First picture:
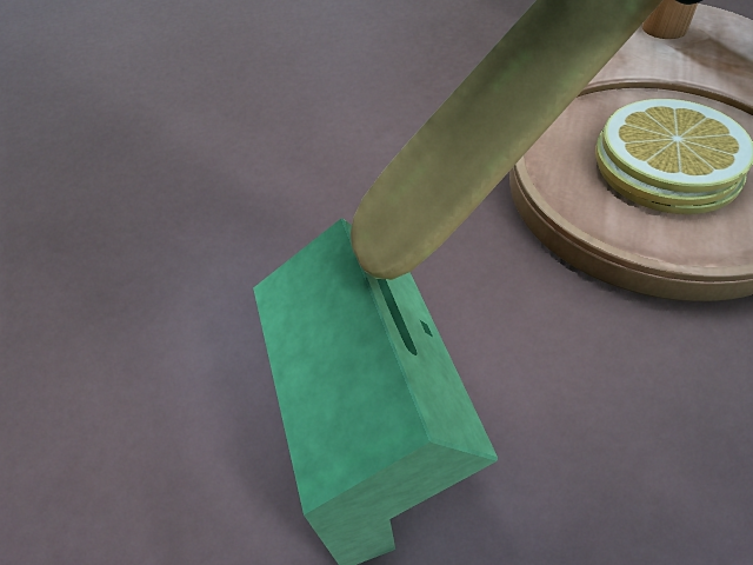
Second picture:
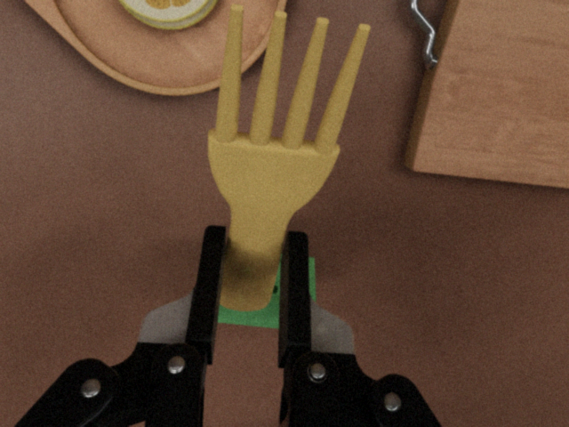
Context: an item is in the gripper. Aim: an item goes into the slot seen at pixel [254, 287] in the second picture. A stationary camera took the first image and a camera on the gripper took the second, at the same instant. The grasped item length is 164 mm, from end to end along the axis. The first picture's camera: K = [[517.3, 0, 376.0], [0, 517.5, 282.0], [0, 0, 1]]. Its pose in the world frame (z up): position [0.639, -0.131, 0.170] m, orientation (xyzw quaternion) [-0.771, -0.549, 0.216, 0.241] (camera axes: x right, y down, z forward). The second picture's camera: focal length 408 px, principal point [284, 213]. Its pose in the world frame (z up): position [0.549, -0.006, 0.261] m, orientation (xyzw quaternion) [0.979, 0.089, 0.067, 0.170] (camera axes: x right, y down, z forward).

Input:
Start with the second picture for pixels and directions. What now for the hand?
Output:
Tilt the item's back end 11° to the far side, pivoting on its leading end. Shift the item 2.6 mm right and 14.4 mm to the far side. Then slide it straight in.

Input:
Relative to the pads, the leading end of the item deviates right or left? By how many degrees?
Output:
1° left
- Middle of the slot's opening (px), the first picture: [393, 307]
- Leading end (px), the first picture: [359, 260]
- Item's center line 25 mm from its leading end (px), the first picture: [438, 172]
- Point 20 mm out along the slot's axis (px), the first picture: [465, 257]
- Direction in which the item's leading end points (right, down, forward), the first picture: [-0.63, 0.67, 0.39]
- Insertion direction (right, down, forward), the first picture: [-0.77, 0.56, 0.30]
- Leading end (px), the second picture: [241, 308]
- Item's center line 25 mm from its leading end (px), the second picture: [245, 293]
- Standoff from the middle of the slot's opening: 2.2 mm
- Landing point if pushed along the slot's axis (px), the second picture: [241, 309]
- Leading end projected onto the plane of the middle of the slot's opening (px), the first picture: [351, 266]
